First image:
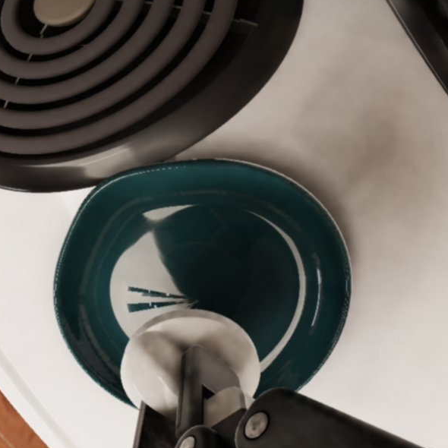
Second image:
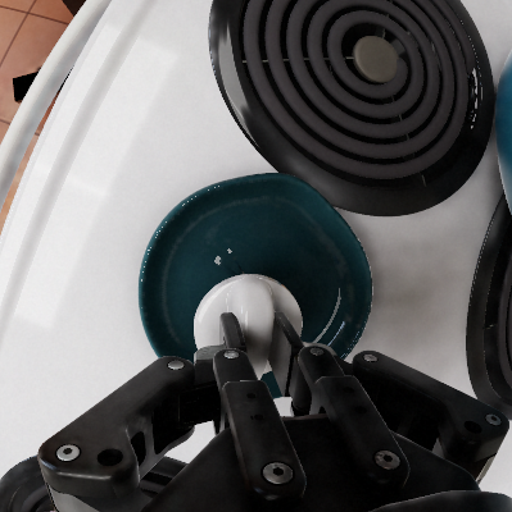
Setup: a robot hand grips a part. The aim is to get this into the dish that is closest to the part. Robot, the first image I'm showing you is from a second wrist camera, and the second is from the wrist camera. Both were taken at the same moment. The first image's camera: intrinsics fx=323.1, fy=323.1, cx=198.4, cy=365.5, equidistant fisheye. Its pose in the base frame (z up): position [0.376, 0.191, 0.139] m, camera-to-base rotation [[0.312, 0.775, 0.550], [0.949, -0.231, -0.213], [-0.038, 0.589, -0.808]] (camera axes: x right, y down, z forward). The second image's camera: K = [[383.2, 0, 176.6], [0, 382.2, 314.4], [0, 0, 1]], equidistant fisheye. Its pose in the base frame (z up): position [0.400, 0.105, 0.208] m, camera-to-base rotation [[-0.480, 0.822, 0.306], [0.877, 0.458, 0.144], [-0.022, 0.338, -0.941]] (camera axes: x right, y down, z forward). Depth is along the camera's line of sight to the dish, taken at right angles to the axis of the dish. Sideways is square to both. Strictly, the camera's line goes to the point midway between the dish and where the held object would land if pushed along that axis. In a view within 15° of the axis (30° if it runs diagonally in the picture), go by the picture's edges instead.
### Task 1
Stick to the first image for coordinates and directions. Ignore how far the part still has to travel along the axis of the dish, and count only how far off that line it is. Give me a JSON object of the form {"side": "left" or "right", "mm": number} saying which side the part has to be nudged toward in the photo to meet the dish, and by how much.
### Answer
{"side": "right", "mm": 2}
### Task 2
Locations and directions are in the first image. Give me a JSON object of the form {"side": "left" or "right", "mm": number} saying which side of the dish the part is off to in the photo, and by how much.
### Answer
{"side": "left", "mm": 2}
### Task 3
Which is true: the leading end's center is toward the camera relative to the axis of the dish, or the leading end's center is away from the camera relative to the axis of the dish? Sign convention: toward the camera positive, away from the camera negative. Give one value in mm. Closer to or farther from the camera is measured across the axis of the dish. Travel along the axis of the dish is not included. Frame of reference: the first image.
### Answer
-12
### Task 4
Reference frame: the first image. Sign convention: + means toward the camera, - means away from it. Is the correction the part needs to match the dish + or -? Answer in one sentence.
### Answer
The correction is +.
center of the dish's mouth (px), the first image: (200, 314)
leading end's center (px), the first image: (190, 369)
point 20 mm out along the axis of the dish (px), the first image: (198, 340)
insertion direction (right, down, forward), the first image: [0.04, -0.59, 0.81]
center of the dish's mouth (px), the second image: (262, 299)
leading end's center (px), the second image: (247, 325)
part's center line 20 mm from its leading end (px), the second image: (255, 345)
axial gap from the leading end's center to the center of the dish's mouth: 21 mm
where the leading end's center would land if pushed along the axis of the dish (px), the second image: (241, 310)
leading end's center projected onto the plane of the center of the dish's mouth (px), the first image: (193, 340)
